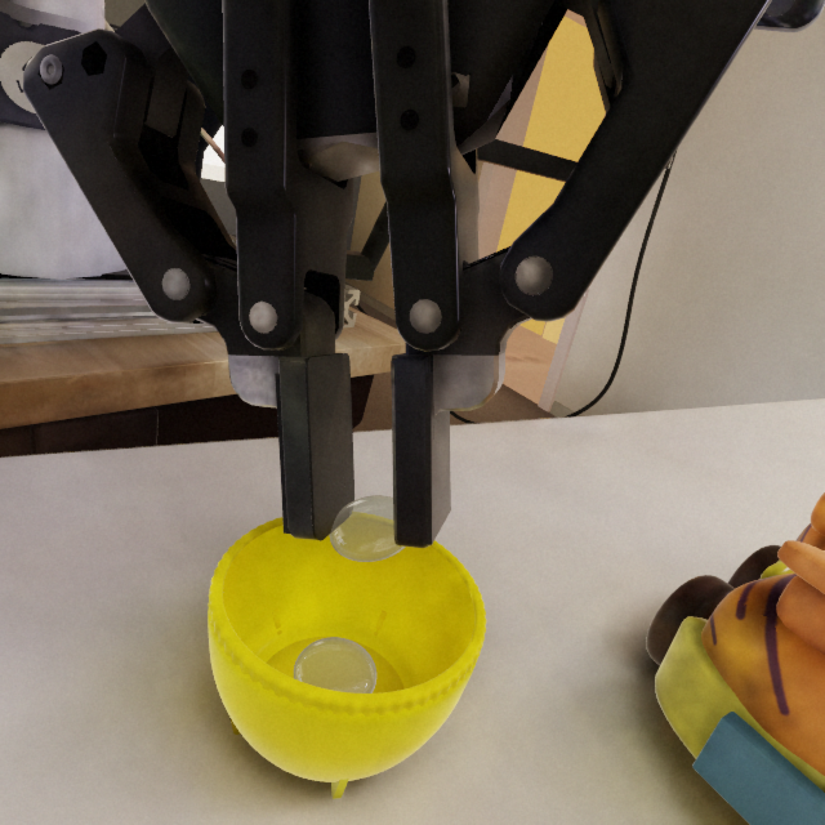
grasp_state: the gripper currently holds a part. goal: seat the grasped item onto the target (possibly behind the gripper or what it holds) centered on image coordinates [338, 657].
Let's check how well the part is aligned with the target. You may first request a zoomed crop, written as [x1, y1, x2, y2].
[250, 450, 490, 690]
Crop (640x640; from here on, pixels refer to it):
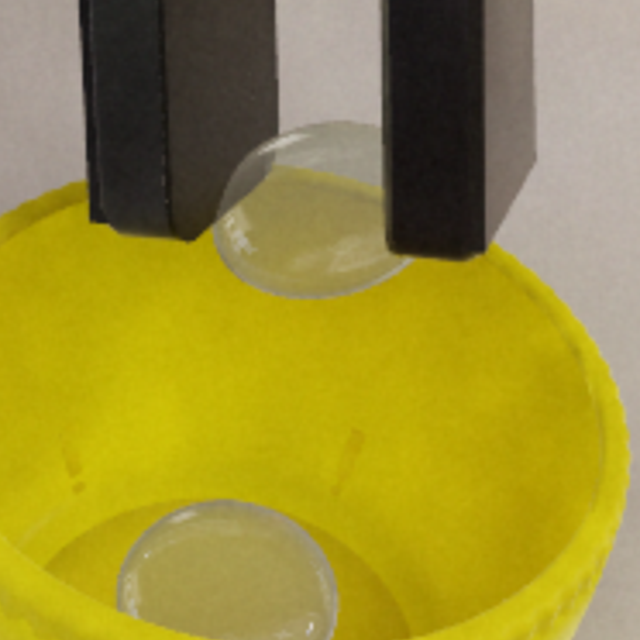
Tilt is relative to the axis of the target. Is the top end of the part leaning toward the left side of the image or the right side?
Left side
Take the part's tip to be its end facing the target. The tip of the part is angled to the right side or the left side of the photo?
It is angled to the right side.
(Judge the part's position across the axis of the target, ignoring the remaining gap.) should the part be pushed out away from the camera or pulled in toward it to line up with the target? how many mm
pulled in toward the camera, 3.0 mm
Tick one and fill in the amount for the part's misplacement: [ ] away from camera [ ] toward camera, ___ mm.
Away from camera, 3.0 mm
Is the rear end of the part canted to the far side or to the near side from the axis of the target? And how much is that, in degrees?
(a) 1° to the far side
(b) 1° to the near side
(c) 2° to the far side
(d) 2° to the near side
d
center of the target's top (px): (237, 553)
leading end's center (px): (329, 233)
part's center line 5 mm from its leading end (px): (324, 182)
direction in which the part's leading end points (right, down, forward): [0.07, 0.91, 0.41]
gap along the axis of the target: 32.9 mm
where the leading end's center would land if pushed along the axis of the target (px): (266, 532)
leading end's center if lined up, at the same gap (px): (298, 248)
